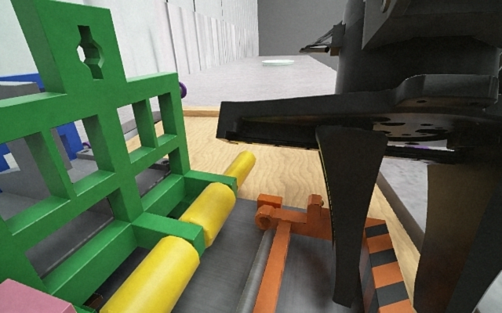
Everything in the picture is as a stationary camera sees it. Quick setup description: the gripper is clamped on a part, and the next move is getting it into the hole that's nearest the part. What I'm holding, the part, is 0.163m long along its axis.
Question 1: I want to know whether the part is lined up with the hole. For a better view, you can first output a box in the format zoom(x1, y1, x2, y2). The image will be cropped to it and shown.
zoom(220, 190, 320, 290)
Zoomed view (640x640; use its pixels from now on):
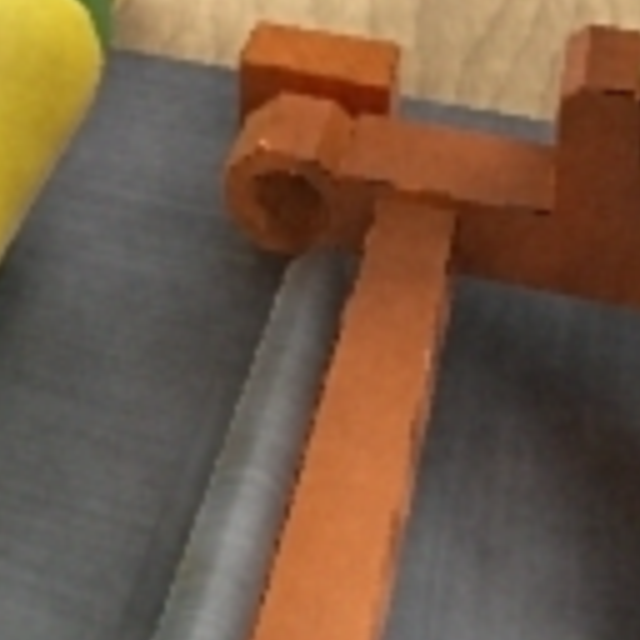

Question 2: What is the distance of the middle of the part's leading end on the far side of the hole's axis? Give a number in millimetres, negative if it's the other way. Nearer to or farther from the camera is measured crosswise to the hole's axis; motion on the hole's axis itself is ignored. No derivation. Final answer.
1.1

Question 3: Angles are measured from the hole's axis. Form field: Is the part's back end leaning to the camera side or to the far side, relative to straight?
The back end leans 12° to the camera side.

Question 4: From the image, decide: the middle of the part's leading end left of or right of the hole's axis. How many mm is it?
Right, 5.2 mm

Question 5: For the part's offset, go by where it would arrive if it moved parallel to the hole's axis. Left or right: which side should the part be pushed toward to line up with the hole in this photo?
left

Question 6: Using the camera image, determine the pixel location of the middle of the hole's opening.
(286, 204)

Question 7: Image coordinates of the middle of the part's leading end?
(326, 254)

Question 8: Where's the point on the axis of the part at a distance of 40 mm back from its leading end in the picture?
(228, 557)

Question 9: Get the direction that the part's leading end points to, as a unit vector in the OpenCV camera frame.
[0.25, -0.24, 0.94]

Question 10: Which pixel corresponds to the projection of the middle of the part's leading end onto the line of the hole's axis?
(278, 226)

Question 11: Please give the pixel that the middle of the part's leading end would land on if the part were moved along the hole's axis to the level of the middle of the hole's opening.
(333, 231)
